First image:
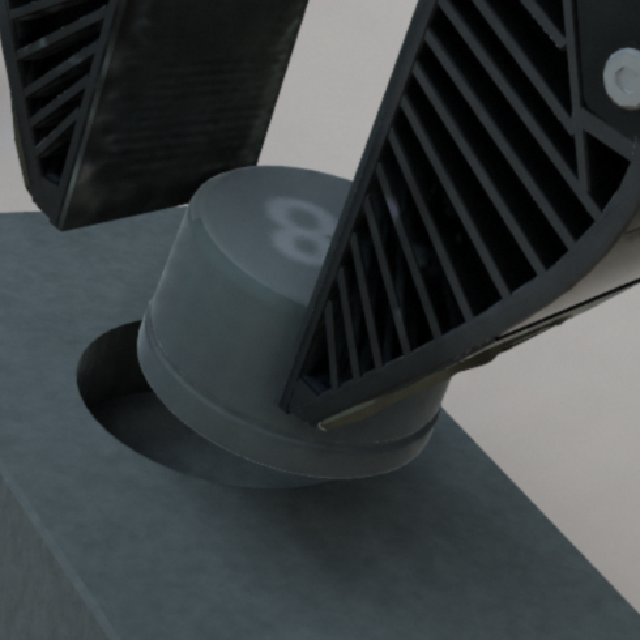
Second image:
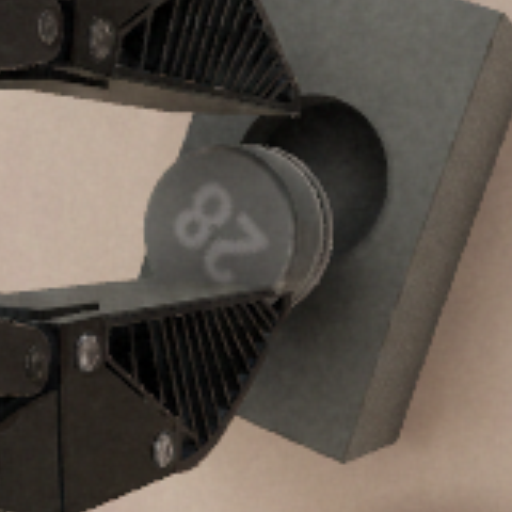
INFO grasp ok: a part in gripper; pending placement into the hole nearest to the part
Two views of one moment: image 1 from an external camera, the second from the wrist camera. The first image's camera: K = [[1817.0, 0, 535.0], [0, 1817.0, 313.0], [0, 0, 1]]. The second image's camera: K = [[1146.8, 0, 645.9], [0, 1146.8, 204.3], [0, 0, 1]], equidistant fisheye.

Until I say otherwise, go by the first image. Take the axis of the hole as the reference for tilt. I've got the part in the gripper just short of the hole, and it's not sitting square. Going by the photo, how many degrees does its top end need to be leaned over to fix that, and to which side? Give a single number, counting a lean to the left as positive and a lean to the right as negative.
4°

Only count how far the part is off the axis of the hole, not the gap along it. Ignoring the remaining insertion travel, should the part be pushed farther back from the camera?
Yes.

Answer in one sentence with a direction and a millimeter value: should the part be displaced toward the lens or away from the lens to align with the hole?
It should be displaced 10.6 mm away from the lens.

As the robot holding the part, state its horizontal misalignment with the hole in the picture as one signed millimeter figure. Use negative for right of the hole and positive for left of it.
-5.3 mm
